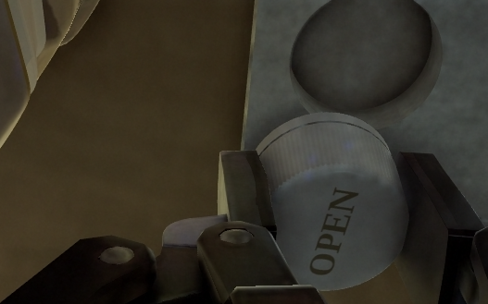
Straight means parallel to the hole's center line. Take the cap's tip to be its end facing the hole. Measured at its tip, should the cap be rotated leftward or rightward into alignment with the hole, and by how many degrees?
Rightward, 4°
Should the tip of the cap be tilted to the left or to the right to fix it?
The tip should be tilted to the right.
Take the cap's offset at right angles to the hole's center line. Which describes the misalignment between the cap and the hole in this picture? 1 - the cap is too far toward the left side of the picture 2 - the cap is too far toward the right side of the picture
1
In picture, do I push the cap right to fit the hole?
Yes
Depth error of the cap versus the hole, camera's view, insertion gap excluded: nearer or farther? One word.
farther
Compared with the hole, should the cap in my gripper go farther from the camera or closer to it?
It should go closer to the camera.
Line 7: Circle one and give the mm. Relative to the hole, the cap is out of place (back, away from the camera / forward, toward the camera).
Back, away from the camera, 17.8 mm
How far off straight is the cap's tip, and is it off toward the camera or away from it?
5°, toward the camera
